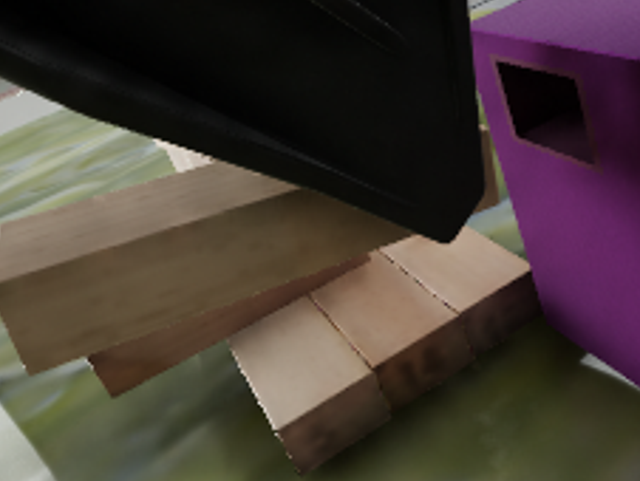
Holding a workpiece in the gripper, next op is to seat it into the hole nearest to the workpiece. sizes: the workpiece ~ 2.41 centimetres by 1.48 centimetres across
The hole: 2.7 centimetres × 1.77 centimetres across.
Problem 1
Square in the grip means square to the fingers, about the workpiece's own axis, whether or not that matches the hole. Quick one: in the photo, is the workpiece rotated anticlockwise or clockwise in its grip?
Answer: It's rotated anticlockwise in its grip.
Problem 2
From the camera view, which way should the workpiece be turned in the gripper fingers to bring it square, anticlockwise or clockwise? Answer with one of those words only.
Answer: clockwise
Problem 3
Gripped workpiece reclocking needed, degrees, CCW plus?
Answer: -5.5°
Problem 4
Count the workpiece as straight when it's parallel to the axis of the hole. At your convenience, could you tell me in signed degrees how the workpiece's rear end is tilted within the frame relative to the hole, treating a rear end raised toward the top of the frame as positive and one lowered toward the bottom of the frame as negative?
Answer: +8.3°
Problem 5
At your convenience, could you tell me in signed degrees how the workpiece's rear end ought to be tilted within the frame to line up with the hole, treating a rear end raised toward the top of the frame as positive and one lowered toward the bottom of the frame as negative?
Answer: -8.3°
